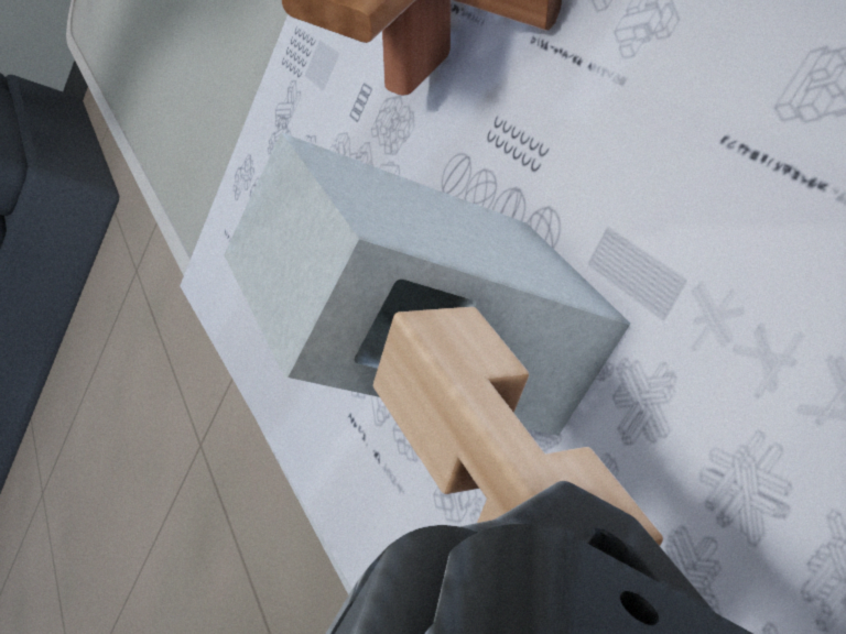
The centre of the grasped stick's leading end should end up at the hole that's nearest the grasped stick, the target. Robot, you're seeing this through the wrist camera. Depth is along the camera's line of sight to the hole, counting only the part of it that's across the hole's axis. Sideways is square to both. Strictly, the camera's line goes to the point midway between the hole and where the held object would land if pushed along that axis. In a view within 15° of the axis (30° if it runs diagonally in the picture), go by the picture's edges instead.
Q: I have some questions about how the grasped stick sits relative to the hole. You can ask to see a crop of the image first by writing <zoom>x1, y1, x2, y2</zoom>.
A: <zoom>250, 180, 590, 520</zoom>
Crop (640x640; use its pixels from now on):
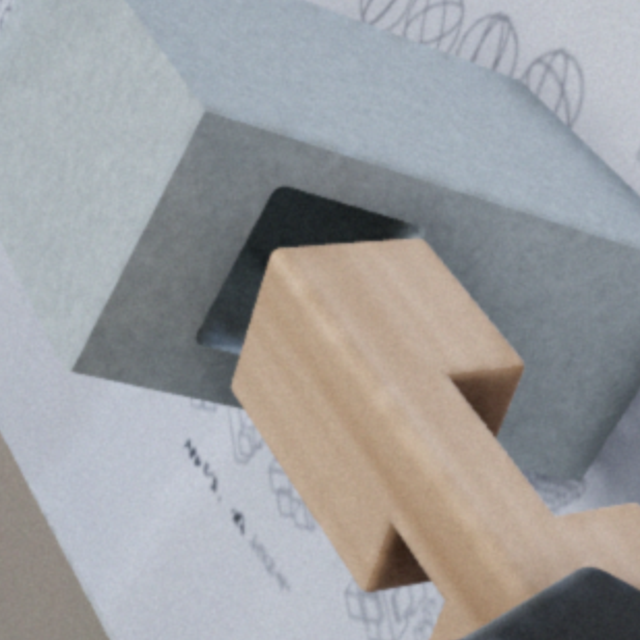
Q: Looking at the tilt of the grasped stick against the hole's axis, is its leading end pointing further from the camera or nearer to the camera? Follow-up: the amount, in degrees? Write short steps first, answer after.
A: If it were straight, the grasped stick would be seen about 42° from end-on
It's seen about 49° from end-on
Its tail end leans 49 - 42 = 7° further from the camera, so its leading end points nearer to the camera
Answer: Nearer, 7°
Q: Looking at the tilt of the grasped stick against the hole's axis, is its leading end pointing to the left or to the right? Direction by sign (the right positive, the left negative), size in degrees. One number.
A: 0
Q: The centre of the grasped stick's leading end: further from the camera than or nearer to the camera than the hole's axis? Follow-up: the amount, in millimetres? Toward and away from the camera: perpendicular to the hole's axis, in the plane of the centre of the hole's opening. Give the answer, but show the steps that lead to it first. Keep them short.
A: Leading end at (324,310), hole at (311,285)
Gap along the axis ≈ 6.5 mm
Pushed straight in, it lands at (301,277)
Its miss has a component of 11.8 px nearer to the camera
Scale that way ≈ 7.07 px/mm
Offset = 11.8 / 7.07 = 1.7 mm
Answer: Nearer, 1.7 mm
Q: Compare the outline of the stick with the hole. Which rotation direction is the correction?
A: Clockwise
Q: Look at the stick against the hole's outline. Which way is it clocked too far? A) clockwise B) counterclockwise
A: B
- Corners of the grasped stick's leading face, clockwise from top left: (268,244), (424,232), (375,371), (225,388)
